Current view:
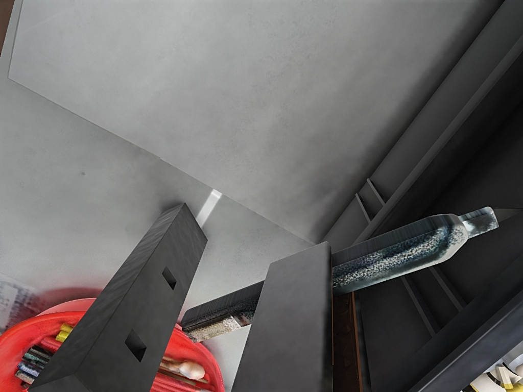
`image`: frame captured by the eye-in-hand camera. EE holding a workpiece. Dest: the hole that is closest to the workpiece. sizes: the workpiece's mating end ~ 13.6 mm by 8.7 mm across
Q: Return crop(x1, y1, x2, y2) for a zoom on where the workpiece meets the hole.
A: crop(70, 162, 300, 392)
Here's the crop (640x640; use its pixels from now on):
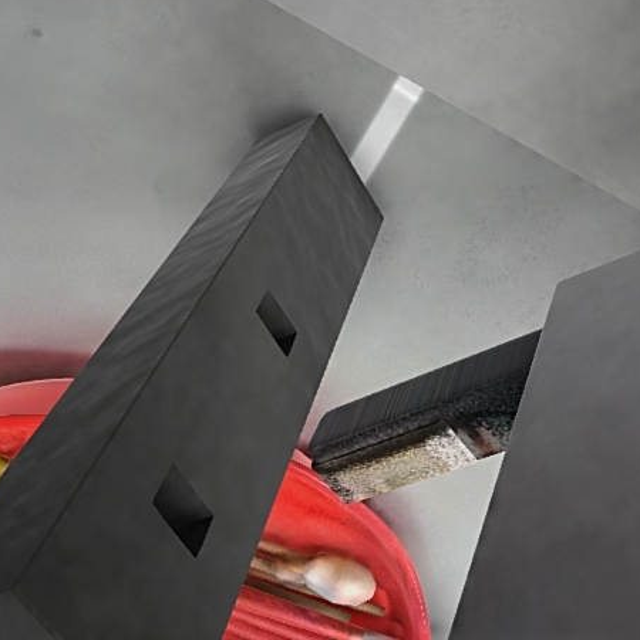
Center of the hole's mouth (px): (184, 510)
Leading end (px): (329, 462)
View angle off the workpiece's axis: 49°
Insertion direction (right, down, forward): [-0.90, 0.38, 0.20]
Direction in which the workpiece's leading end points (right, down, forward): [-0.83, 0.42, 0.37]
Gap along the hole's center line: 32 mm
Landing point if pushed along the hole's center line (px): (177, 515)
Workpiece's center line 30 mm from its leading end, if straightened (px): (485, 408)
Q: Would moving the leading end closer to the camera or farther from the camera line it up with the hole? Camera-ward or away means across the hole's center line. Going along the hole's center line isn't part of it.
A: Farther
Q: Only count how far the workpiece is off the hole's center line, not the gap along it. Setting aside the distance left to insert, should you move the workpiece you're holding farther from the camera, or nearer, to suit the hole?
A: Farther
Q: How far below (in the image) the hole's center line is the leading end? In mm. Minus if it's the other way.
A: 0
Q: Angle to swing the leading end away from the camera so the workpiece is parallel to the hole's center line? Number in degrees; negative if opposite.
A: -11
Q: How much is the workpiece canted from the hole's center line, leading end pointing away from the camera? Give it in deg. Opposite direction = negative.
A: 11
